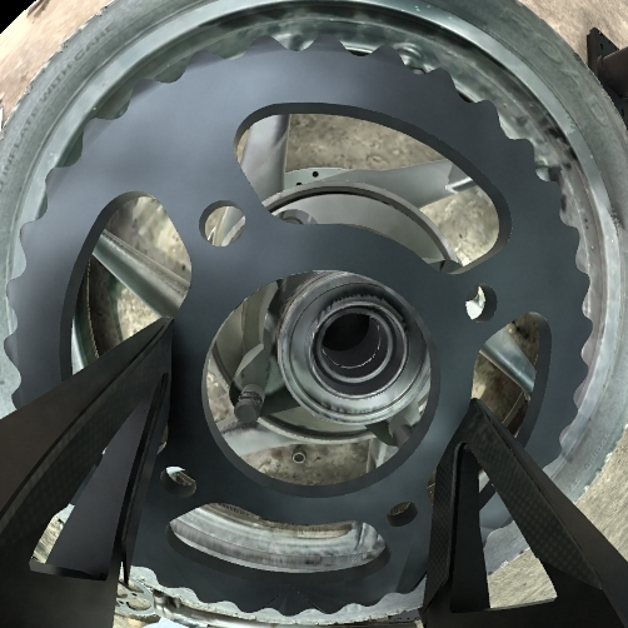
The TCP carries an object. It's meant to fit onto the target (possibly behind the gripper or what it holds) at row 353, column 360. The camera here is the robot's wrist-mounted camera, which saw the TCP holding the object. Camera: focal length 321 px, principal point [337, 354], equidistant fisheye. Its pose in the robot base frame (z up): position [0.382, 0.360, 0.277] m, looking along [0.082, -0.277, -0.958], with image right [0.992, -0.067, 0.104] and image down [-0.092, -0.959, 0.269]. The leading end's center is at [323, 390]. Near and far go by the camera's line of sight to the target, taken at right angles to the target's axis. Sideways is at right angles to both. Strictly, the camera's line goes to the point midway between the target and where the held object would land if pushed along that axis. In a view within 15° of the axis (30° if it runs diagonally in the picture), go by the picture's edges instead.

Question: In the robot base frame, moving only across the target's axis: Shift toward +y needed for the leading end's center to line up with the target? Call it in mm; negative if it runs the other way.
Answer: 0.9
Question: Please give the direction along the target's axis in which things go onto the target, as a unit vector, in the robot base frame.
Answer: [0.00, 0.00, -1.00]
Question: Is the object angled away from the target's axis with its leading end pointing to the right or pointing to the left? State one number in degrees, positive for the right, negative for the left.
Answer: -5
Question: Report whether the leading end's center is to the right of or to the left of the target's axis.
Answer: Left
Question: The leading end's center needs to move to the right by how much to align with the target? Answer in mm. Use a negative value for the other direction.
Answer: 13.7
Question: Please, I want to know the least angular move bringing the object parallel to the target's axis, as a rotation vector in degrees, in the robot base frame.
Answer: [2, -4, 0]
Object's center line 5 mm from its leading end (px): [326, 397]
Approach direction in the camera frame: [-0.10, -0.27, 0.96]
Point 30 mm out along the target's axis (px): [380, 385]
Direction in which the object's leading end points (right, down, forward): [-0.18, -0.23, 0.96]
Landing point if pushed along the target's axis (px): [318, 359]
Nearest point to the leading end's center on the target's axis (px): [377, 381]
